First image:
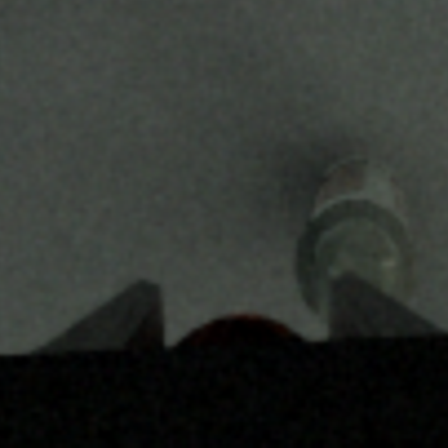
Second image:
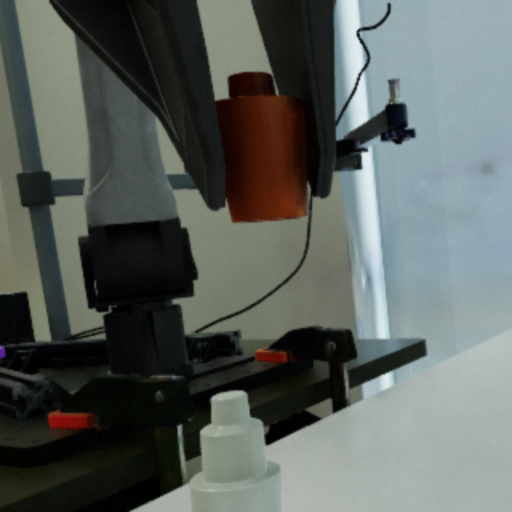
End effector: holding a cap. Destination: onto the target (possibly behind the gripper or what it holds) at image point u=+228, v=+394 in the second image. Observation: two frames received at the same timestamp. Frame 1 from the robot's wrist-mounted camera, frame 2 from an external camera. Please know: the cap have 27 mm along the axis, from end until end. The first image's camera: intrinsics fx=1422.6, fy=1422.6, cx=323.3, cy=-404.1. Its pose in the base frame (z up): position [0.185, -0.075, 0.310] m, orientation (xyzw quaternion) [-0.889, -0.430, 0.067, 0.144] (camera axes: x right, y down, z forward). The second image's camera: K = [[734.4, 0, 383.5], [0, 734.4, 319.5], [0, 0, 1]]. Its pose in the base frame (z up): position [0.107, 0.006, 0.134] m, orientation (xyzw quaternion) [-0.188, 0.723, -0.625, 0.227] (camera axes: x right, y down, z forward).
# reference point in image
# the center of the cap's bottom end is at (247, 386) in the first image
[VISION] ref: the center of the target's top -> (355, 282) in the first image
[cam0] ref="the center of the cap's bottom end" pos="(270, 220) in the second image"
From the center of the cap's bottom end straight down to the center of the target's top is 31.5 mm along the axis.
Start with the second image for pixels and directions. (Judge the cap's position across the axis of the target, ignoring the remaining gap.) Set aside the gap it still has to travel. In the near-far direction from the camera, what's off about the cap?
It's too far from the camera.
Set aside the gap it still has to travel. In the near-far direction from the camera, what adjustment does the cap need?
Move it nearer the camera.
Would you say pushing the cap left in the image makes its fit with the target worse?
No
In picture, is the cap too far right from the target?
Yes
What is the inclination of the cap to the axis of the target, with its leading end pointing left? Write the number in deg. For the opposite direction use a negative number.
1
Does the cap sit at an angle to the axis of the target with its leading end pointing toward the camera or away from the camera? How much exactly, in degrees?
0°
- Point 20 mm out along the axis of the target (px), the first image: (359, 307)
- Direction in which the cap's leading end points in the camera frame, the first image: [0.01, 0.32, 0.95]
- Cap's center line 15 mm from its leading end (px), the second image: (263, 141)
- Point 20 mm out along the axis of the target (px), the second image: (215, 287)
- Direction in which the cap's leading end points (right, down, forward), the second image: [0.08, 0.99, 0.12]
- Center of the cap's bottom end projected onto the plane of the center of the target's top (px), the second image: (288, 379)
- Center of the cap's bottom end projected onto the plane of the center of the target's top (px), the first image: (258, 334)
